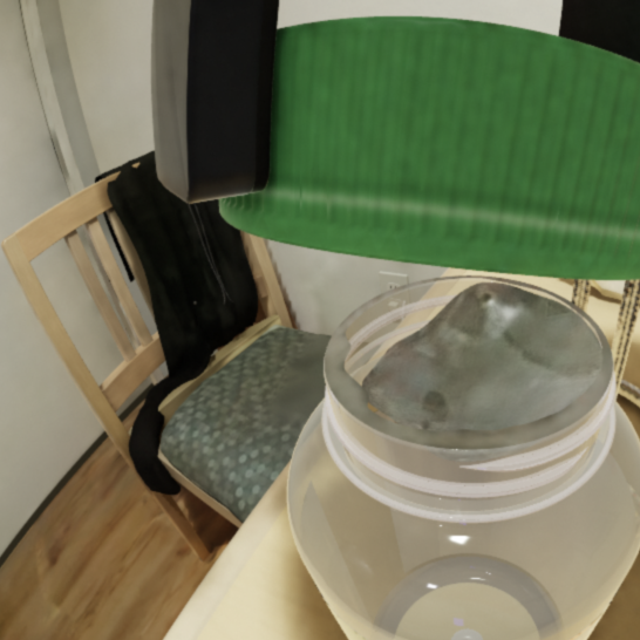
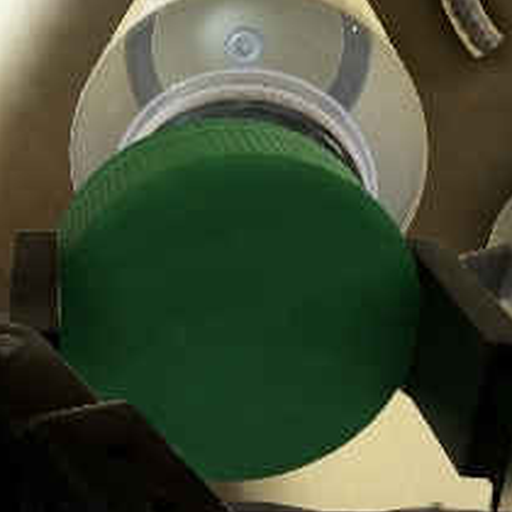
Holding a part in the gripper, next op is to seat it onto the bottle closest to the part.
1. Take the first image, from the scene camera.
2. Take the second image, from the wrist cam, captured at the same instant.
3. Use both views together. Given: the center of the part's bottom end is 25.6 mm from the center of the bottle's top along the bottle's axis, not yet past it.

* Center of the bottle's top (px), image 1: (468, 341)
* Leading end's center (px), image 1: (453, 202)
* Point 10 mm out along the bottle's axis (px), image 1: (468, 289)
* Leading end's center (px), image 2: (214, 279)
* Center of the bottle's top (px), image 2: (239, 216)
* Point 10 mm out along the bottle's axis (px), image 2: (238, 236)
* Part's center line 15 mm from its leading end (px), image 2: (230, 319)
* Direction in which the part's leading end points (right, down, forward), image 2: [0.02, -0.35, 0.94]
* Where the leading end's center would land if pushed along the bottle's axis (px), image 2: (218, 222)
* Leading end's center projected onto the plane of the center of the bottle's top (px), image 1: (457, 355)

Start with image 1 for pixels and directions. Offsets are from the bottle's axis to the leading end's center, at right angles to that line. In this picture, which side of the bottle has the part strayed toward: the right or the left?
It has strayed toward the left.

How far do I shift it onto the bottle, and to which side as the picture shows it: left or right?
1.8 mm to the right

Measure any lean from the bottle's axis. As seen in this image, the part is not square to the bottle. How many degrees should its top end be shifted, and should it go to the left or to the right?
8 degrees, to the left

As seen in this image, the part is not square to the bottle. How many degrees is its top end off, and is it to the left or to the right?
8 degrees, to the right

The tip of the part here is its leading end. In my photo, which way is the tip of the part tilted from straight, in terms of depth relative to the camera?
Toward the camera

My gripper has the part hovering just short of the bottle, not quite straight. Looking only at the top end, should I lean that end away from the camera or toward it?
Toward the camera.

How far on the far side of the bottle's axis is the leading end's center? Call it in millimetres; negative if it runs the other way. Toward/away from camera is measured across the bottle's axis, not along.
-3.8

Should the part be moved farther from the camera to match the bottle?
Yes
